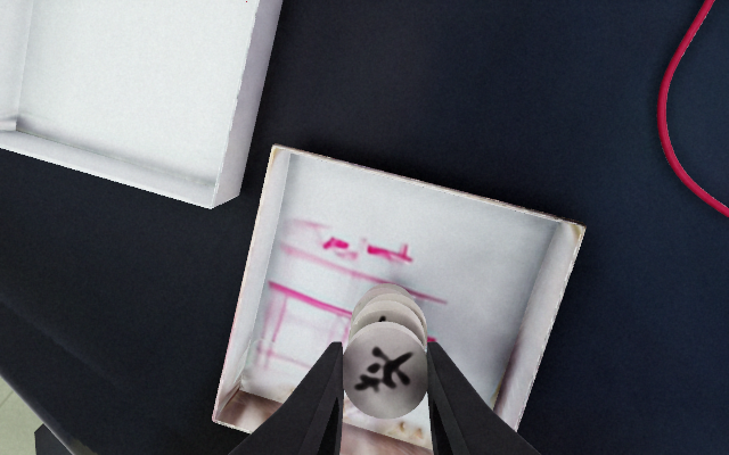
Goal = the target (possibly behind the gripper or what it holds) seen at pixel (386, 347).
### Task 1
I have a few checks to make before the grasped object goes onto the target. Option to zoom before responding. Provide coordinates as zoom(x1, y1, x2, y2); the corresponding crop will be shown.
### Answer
zoom(300, 270, 470, 440)
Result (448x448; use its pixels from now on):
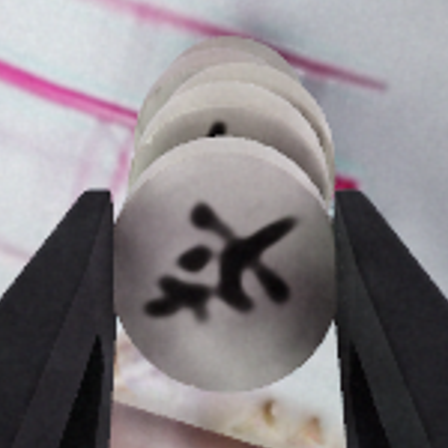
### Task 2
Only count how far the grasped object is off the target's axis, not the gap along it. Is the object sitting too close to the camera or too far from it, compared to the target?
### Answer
Too far
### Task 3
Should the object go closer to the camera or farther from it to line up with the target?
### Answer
Closer
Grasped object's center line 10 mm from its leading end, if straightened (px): [220, 287]
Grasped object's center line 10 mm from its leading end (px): [224, 271]
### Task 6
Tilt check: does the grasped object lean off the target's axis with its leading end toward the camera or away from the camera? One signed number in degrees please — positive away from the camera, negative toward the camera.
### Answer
10
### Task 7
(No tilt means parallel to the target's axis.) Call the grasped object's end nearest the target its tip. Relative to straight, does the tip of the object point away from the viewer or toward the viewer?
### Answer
away
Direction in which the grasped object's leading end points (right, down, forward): [0.06, 0.08, 0.99]
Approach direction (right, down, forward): [0.10, -0.10, 0.99]
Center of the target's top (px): [227, 204]
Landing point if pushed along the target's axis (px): [226, 222]
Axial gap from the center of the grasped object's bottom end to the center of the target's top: 5.7 mm
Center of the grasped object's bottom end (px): [224, 244]
